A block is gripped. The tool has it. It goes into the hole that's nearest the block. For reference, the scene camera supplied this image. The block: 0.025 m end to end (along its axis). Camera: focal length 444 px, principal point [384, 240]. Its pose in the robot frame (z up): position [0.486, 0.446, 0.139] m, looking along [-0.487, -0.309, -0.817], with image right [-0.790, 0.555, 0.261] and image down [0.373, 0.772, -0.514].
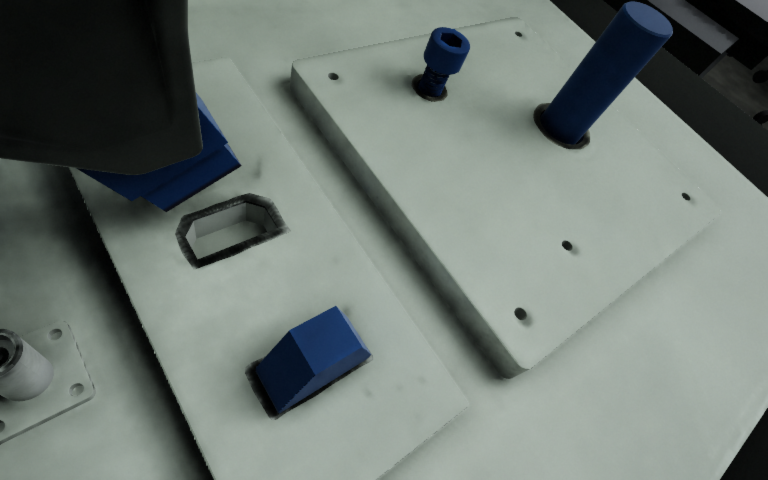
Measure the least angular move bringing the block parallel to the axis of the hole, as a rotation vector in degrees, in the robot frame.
[1, -25, 0]

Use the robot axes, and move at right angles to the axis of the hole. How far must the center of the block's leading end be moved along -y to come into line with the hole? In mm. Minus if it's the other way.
-8.9

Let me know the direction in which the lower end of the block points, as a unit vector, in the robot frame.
[-0.43, -0.02, -0.90]

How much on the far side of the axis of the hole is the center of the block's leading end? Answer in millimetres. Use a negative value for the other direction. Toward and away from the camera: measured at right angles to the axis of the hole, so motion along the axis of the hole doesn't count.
+7.2

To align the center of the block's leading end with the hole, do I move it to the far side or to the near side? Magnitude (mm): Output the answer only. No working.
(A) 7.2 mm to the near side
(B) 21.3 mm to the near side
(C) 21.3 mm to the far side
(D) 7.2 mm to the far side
A

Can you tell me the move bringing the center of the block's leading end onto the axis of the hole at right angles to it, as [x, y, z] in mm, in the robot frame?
[-3.3, 8.9, 0.0]

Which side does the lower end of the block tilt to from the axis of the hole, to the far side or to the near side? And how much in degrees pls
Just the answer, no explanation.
Far side, 10°

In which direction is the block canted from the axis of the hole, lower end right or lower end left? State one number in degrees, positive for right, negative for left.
+23

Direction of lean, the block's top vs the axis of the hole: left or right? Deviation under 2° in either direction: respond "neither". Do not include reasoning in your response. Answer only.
Left

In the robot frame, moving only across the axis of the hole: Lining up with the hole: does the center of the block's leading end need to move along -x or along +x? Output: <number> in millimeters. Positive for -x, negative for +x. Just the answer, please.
+3.3

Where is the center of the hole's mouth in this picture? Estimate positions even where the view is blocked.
[229, 225]

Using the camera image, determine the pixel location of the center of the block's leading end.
[195, 172]

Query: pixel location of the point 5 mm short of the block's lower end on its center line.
[182, 162]

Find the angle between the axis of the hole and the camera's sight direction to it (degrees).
33°

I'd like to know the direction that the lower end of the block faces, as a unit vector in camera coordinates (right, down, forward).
[0.09, 0.29, 0.95]

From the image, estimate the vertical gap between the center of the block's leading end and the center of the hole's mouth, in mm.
10.6 mm

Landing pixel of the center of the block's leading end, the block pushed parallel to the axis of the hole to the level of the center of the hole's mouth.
[199, 201]
